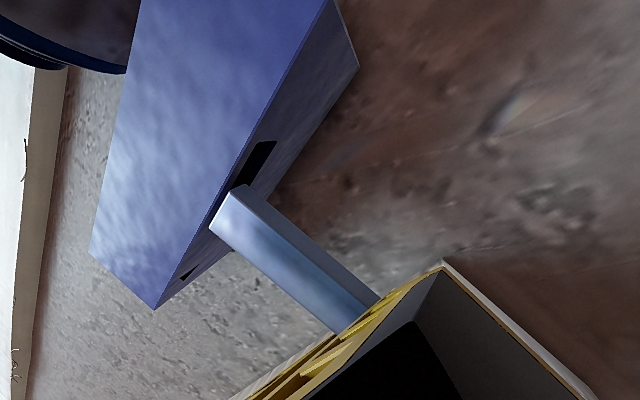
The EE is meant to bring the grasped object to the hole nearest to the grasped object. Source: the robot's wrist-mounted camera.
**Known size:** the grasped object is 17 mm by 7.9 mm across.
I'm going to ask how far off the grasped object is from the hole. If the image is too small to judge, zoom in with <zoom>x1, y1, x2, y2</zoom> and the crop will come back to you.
<zoom>140, 90, 450, 400</zoom>
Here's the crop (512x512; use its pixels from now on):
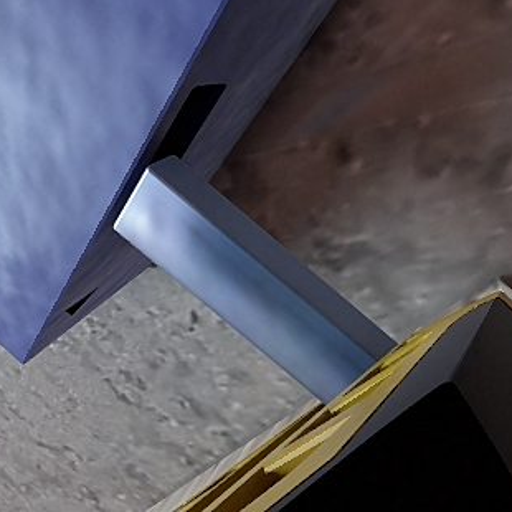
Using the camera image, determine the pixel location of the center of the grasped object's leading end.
(141, 190)
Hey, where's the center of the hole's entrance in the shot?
(185, 130)
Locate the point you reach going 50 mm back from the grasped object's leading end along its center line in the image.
(346, 361)
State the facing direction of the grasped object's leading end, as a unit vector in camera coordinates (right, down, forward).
[-0.76, -0.65, -0.02]
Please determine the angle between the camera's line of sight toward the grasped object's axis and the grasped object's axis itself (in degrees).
74 deg
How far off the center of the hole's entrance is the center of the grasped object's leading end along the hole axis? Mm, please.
1.2 mm
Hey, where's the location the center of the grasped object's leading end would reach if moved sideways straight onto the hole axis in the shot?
(190, 134)
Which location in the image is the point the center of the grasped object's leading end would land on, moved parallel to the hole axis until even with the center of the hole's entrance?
(137, 185)
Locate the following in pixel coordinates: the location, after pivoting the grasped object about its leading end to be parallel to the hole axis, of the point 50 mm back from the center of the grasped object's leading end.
(345, 369)
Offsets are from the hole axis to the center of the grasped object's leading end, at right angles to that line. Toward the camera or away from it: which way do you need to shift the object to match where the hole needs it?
Toward
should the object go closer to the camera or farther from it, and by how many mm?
closer to the camera, 3.2 mm
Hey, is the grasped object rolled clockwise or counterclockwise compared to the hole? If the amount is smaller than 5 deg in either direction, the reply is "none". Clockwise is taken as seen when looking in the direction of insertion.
none
